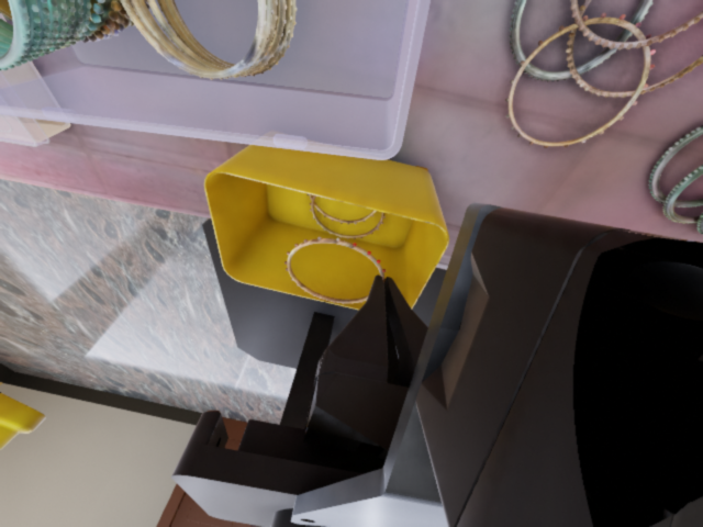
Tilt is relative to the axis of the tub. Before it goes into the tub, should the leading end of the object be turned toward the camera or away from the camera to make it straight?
away

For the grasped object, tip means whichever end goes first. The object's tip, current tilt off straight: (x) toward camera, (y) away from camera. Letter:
x

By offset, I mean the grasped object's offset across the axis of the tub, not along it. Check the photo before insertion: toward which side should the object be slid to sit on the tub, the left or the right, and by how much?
The left, 10.4 mm

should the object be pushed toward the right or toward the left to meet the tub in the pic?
toward the left
